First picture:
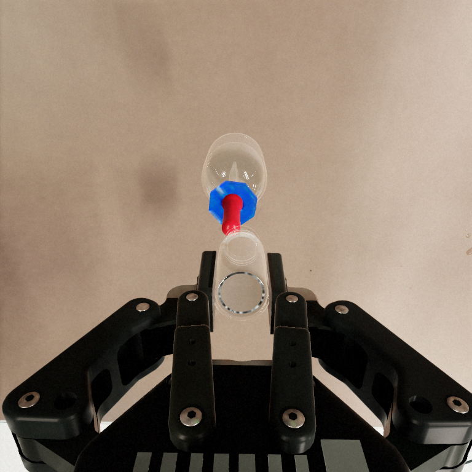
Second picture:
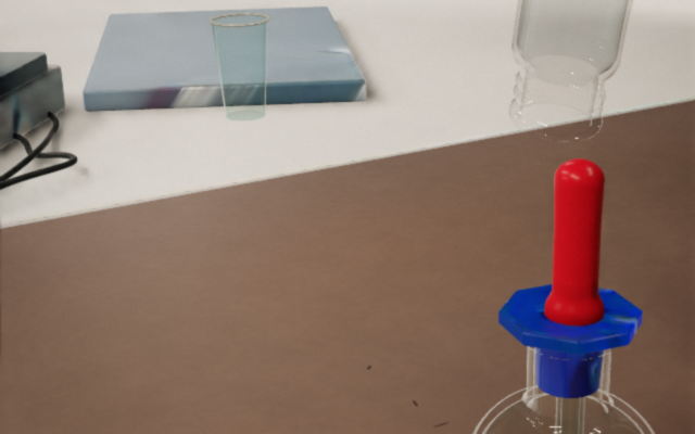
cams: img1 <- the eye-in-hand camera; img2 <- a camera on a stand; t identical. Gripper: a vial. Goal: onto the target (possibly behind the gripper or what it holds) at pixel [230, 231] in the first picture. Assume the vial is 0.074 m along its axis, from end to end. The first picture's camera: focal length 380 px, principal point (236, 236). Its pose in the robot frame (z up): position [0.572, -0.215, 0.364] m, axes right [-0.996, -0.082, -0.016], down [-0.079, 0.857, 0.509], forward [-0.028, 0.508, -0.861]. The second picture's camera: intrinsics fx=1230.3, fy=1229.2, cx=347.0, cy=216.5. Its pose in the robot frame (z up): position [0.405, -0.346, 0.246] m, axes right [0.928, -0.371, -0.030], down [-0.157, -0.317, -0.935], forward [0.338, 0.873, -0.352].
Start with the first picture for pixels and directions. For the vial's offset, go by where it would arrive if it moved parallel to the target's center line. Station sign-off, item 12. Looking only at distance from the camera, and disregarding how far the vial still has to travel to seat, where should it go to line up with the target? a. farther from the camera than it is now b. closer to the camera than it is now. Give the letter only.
b
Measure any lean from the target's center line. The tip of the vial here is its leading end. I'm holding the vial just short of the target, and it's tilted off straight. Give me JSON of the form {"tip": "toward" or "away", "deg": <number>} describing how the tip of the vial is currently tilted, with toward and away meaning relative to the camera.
{"tip": "away", "deg": 12}
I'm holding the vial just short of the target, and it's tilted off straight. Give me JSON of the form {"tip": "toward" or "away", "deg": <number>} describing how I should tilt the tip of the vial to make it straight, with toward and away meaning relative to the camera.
{"tip": "toward", "deg": 12}
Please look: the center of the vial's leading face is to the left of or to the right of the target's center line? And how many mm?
Right, 7.1 mm
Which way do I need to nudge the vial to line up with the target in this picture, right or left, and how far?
Left, 7.1 mm
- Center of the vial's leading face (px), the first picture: (241, 242)
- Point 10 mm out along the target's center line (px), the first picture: (230, 239)
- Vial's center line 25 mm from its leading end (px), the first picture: (241, 257)
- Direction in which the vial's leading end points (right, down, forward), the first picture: [0.01, -0.31, 0.95]
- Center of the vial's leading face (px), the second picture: (554, 121)
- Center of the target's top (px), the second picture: (580, 160)
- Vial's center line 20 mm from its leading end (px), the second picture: (567, 48)
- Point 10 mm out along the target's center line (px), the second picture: (581, 123)
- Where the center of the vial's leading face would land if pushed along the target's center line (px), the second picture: (553, 163)
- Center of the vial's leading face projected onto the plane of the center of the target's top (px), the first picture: (241, 234)
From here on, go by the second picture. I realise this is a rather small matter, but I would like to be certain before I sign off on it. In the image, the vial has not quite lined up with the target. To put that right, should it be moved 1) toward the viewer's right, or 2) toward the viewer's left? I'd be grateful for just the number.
1
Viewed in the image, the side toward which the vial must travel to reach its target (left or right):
Right
